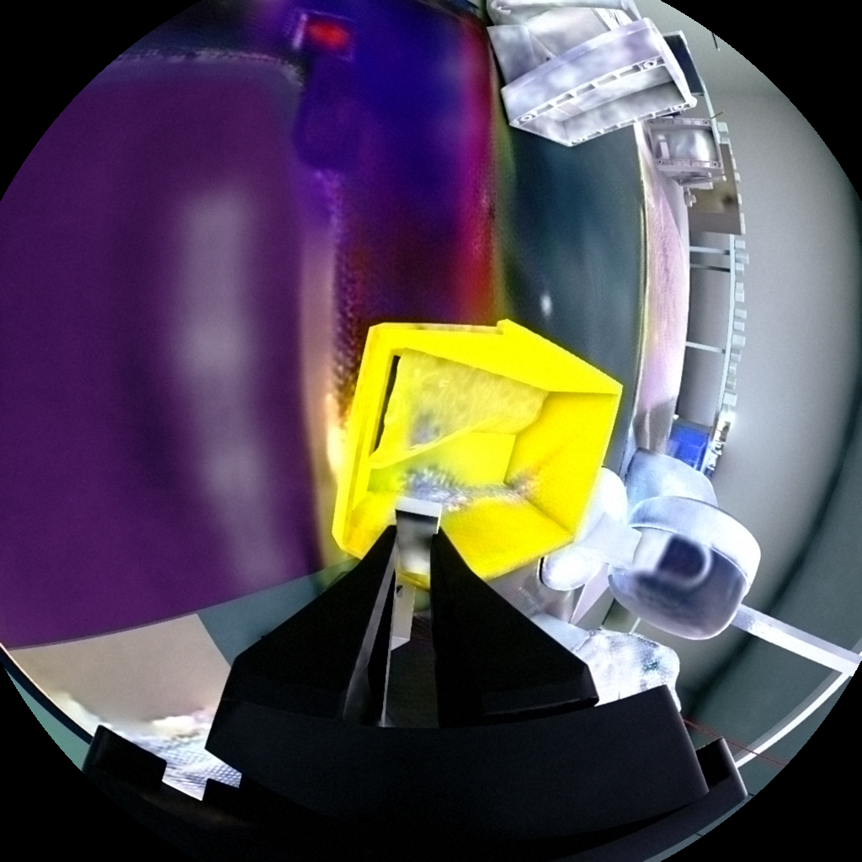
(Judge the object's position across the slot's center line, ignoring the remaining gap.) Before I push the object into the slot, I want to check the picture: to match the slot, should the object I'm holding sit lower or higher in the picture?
lower
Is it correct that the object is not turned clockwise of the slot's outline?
No
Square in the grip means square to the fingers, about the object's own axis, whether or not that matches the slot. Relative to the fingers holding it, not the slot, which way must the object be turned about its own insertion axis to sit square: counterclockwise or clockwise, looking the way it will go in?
Counterclockwise
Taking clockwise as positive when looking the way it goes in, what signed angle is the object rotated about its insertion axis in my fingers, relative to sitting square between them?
10°
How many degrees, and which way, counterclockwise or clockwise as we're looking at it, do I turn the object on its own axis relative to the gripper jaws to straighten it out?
10 degrees counterclockwise
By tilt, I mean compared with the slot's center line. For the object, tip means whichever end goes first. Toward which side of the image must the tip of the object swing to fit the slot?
Left
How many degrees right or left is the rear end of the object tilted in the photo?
15° left.
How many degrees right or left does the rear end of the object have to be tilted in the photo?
15° right.
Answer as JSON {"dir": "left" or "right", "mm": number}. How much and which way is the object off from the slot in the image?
{"dir": "right", "mm": 6.9}
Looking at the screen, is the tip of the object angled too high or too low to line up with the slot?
Too high
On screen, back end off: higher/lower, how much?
Lower, 3°
